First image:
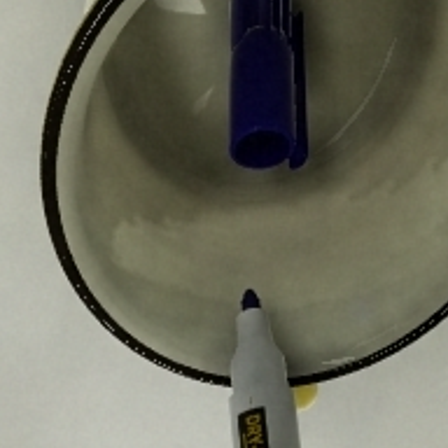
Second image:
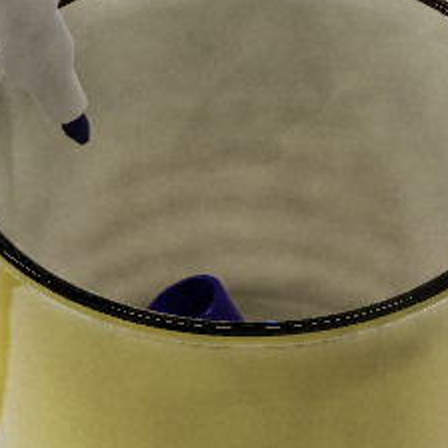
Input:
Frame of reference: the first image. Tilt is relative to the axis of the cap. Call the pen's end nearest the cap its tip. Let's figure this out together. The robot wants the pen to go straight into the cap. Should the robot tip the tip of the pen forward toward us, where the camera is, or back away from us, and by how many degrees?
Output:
Forward toward us, 8 degrees.
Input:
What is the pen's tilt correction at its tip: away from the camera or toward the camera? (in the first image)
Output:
The tip needs 8° toward the camera.
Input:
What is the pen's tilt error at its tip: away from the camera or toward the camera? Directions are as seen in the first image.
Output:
The tip is off by 8° away from the camera.
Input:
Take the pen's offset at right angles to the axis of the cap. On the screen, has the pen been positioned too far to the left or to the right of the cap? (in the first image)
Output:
It has been positioned too far to the left.
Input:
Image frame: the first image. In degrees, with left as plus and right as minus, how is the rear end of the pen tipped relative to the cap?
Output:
-5°
